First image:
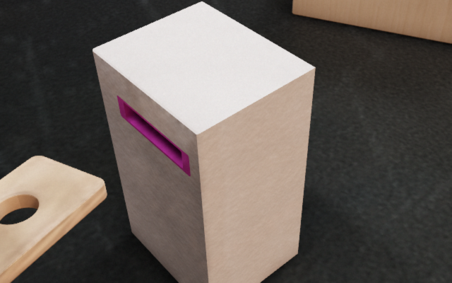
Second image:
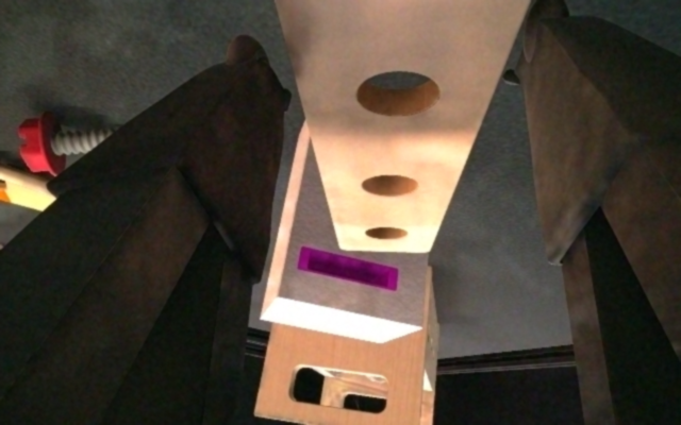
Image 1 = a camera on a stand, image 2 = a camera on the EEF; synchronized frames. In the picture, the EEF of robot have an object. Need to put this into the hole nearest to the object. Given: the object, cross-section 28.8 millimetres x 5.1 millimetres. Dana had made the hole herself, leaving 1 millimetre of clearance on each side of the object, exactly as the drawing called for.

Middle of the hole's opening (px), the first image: (152, 134)
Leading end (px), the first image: (73, 172)
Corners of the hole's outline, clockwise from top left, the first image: (123, 101), (181, 151), (183, 169), (126, 119)
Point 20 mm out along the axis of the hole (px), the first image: (95, 164)
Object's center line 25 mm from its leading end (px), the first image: (7, 225)
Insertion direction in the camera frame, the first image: [0.76, -0.45, 0.46]
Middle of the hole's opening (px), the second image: (349, 268)
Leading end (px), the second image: (384, 244)
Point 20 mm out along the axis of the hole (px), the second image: (366, 253)
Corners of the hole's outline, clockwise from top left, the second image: (310, 250), (389, 268), (387, 287), (307, 269)
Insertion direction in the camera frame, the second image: [-0.27, 0.35, 0.90]
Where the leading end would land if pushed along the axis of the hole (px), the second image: (360, 264)
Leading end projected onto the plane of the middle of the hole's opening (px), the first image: (145, 133)
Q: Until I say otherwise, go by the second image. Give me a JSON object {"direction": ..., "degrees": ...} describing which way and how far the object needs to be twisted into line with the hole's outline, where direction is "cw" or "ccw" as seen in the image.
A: {"direction": "cw", "degrees": 6.4}
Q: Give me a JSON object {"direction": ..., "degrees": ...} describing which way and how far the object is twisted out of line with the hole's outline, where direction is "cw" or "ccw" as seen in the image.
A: {"direction": "ccw", "degrees": 6.4}
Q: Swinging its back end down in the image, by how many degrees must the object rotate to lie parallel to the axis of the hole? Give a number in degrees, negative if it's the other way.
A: -2.9
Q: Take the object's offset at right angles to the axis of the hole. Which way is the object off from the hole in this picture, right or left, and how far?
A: Right, 4 mm
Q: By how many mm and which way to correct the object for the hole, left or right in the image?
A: 4 mm left
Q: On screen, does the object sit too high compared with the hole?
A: Yes
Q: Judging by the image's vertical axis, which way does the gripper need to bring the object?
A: Down
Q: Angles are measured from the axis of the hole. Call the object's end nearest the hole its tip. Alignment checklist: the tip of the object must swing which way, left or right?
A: left
